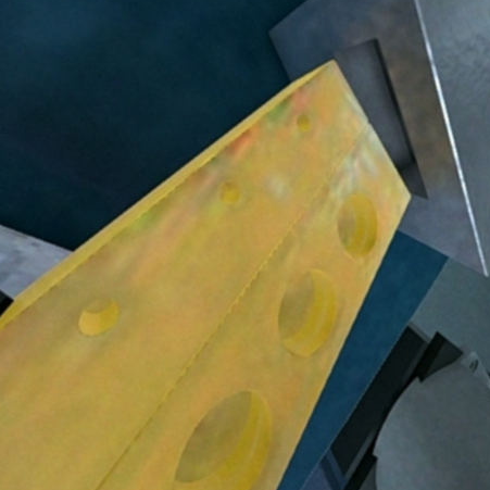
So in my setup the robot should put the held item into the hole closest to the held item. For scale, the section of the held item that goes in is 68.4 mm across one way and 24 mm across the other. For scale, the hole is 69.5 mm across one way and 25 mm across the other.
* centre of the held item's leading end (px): [353, 138]
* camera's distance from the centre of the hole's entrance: 11.3 cm
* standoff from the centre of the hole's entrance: 9.7 mm
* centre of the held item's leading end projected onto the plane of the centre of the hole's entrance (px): [368, 127]
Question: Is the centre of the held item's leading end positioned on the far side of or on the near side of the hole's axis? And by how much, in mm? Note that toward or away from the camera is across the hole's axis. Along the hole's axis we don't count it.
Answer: far side, 7.5 mm
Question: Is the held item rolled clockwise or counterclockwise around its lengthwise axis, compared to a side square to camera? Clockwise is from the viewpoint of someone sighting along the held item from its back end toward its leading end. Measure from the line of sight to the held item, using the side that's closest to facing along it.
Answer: clockwise
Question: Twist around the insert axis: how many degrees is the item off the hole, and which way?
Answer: 6°, counterclockwise
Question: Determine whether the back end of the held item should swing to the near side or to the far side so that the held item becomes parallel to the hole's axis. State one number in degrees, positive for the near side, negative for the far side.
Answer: -15
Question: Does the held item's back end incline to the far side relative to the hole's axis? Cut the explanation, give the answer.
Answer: no
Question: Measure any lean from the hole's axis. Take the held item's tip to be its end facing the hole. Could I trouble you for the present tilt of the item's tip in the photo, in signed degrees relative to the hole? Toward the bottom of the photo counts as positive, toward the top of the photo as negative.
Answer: -13°
